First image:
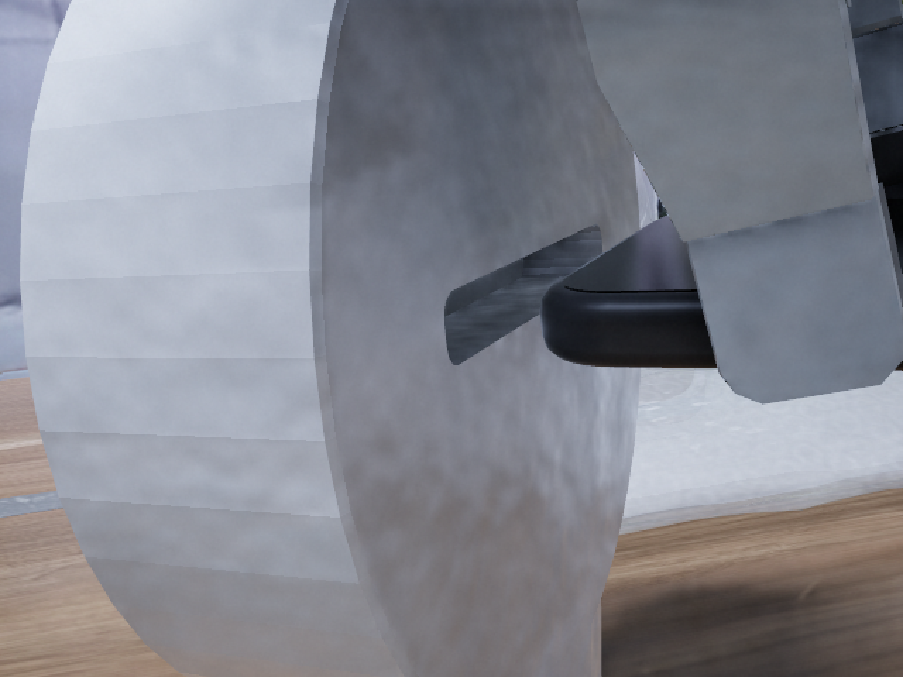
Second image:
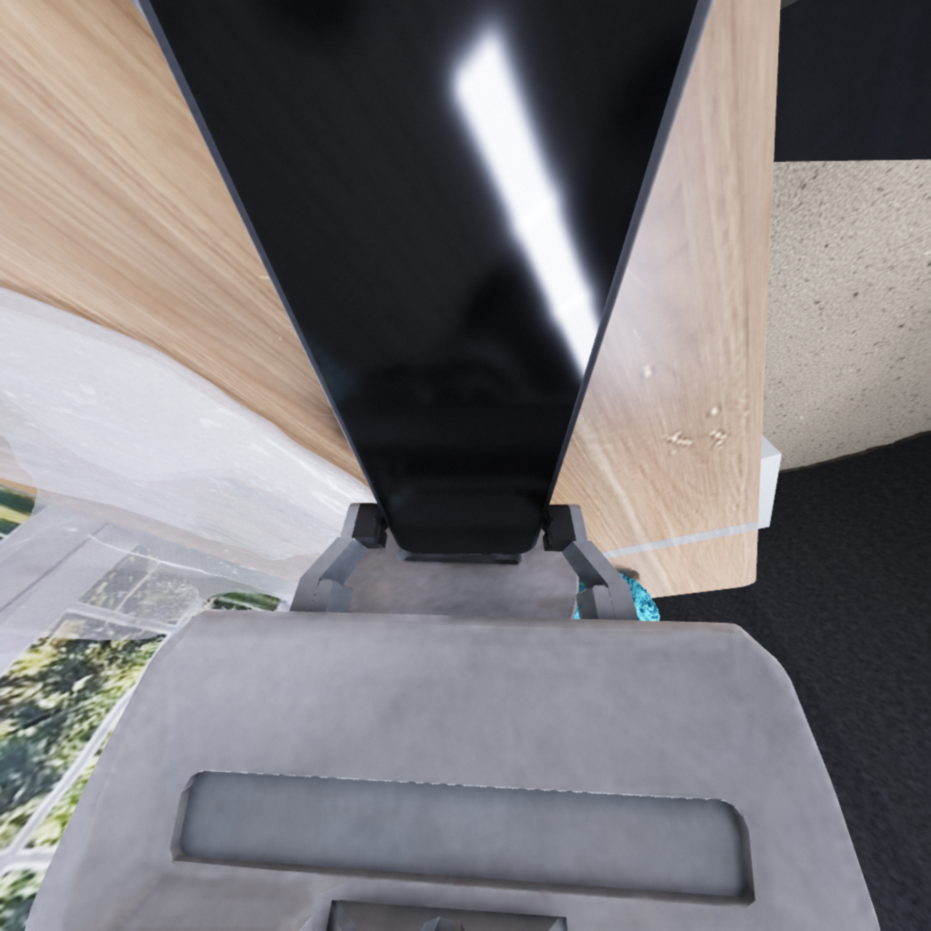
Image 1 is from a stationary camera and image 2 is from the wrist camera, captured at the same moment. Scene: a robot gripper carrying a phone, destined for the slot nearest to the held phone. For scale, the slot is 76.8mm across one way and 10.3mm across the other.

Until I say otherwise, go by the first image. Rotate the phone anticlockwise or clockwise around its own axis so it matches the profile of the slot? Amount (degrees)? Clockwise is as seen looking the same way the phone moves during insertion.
2° clockwise

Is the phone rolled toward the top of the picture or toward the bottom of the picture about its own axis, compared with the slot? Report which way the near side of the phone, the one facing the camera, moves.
Down

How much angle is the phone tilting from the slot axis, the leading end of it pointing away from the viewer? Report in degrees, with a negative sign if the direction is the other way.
1

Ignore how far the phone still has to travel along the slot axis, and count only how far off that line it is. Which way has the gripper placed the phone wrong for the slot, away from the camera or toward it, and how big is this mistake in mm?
Toward the camera, 6 mm.

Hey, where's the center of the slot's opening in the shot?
x=539, y=282

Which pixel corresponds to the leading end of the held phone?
x=602, y=275

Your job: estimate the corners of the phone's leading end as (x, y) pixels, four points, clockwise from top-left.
x=529, y=292, x=650, y=218, x=653, y=264, x=535, y=355

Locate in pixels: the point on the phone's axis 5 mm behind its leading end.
x=633, y=274

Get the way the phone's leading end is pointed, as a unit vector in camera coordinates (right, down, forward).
[-0.91, 0.00, 0.43]

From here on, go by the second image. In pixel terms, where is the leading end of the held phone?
x=466, y=548

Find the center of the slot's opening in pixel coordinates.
x=458, y=554

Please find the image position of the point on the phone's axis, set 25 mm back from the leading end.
x=464, y=526

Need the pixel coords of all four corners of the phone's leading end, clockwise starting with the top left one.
x=413, y=541, x=520, y=542, x=521, y=556, x=411, y=554

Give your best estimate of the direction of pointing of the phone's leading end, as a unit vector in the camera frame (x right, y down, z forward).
[0.04, 0.68, 0.74]

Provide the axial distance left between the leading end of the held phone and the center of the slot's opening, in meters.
0.012

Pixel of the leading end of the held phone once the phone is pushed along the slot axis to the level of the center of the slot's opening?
x=467, y=557

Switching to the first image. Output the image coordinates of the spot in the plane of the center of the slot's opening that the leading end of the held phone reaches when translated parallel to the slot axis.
x=526, y=278
